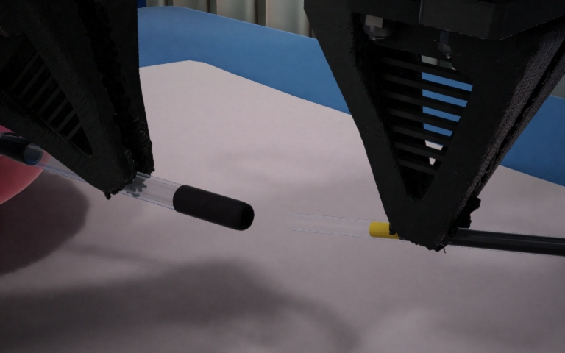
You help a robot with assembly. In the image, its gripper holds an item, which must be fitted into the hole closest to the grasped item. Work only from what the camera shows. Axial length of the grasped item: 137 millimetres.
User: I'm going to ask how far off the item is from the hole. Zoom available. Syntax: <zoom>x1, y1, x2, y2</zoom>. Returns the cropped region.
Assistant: <zoom>210, 130, 380, 300</zoom>
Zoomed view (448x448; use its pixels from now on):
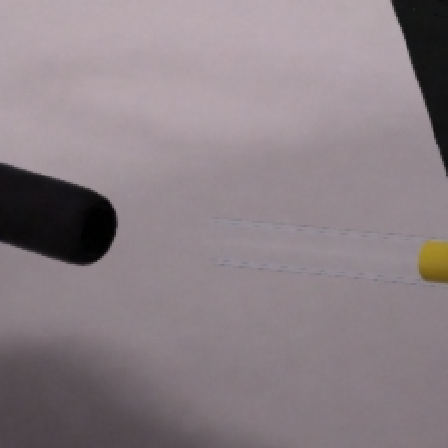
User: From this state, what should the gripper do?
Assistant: Swing the item's back end 11° down in the image and 4° farther from the camera, pivoting on its leading end. Move the item 3.5 mm down in the image and 7.1 mm closer to the camera. Then guide it straight in.
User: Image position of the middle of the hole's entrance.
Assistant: (95, 231)
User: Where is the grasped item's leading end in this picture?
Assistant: (211, 240)
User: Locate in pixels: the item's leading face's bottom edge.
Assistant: (207, 263)
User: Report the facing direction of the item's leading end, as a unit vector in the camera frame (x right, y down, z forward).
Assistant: [-0.80, -0.05, 0.59]
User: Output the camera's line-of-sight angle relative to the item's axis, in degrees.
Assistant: 54
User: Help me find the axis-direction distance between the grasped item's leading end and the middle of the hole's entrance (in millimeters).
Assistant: 11.8
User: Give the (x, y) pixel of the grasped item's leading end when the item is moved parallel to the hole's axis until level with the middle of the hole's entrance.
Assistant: (136, 214)
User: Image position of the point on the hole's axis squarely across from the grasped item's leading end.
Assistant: (172, 257)
